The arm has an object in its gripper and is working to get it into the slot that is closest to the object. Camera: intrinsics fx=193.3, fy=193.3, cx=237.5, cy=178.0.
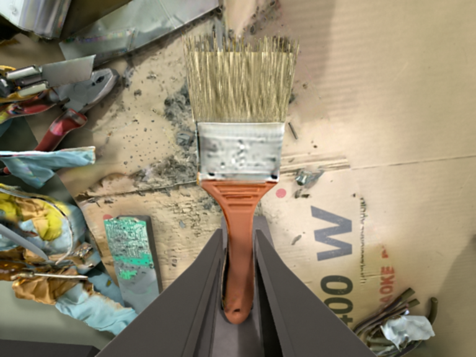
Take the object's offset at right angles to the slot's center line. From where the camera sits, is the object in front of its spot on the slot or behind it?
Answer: in front

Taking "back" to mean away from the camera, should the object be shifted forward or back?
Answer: back

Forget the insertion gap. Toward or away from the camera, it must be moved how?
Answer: Away from the camera

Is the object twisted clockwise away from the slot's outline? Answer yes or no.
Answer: No

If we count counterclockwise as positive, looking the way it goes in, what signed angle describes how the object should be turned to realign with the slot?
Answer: -5°

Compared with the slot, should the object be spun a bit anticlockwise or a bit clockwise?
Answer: clockwise

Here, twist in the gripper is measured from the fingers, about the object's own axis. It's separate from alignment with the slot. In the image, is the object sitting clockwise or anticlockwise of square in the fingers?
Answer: anticlockwise

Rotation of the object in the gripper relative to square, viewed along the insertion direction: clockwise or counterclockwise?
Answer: Counterclockwise

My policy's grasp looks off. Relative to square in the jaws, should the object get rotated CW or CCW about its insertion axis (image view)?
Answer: CW
